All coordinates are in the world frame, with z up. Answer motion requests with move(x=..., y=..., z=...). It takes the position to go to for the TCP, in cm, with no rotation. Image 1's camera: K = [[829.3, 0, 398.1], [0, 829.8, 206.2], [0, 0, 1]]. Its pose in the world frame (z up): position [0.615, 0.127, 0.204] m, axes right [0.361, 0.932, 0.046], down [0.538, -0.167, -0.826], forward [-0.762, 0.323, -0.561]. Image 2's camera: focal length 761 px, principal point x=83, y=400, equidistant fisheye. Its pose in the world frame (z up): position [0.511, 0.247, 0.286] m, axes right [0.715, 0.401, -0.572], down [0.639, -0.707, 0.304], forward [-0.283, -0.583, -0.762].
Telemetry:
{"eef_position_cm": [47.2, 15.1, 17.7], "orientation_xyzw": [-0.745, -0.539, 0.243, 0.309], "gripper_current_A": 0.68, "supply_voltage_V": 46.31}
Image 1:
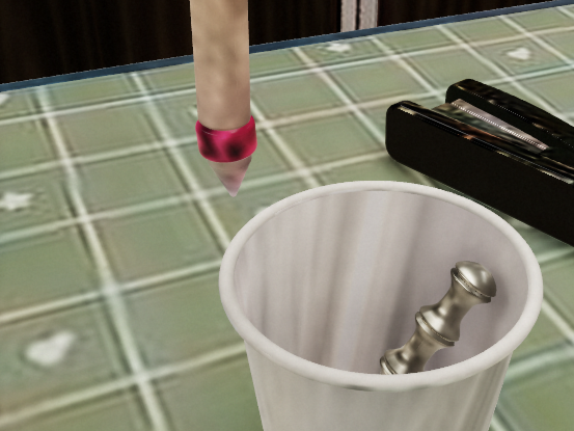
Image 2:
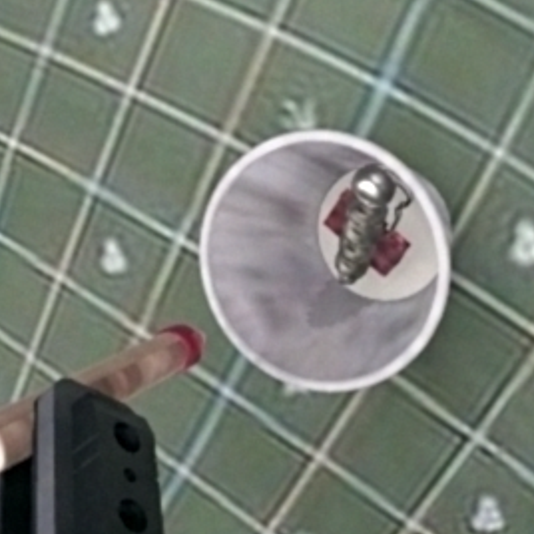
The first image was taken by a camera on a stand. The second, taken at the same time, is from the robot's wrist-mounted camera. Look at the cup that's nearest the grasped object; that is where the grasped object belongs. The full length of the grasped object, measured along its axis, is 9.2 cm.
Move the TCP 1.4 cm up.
move(x=47.2, y=15.1, z=19.1)
